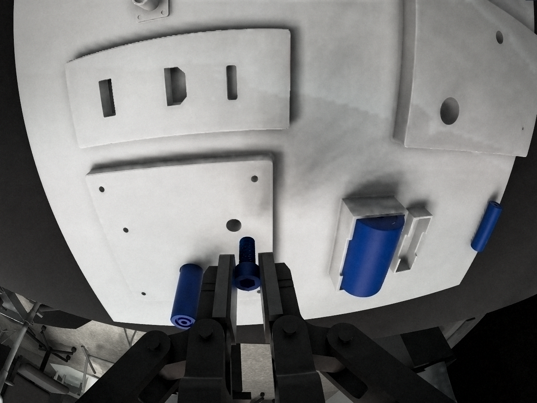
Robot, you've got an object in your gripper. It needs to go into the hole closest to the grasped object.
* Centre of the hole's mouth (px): (233, 225)
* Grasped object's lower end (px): (247, 241)
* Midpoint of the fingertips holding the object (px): (247, 277)
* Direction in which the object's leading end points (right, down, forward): [-0.07, -0.57, 0.82]
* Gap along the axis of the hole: 15.1 mm
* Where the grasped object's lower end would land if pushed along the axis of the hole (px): (246, 225)
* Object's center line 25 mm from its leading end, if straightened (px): (248, 275)
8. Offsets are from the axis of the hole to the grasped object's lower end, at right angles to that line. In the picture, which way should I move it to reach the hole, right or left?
left
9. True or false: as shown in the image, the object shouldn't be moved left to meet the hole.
False
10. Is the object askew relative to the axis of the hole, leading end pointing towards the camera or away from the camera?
Towards
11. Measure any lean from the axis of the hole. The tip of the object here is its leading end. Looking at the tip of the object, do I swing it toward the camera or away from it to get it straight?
Away
